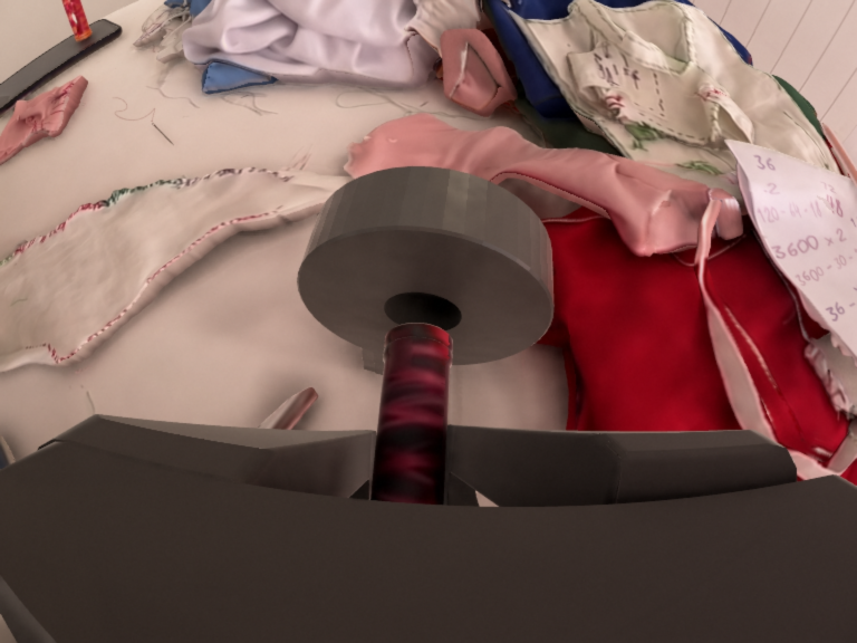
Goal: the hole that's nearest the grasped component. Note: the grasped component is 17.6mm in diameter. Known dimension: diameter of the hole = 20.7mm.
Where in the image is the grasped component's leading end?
(419, 337)

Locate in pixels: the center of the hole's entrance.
(422, 313)

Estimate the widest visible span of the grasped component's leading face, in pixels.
67 px

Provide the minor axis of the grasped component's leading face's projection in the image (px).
32 px

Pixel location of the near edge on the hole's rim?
(425, 293)

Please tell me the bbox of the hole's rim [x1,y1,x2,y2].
[384, 292, 461, 332]

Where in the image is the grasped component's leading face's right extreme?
(452, 340)

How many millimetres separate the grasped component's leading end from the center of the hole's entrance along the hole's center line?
6.4 mm

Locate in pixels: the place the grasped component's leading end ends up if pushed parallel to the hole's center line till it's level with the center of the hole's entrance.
(422, 316)

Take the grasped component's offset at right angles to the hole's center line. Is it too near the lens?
No

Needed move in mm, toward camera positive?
1.6 mm

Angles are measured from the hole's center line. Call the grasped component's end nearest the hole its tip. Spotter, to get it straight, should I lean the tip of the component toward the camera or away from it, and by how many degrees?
Toward the camera, 2.5°

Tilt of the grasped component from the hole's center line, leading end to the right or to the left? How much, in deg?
Left, 3.8°
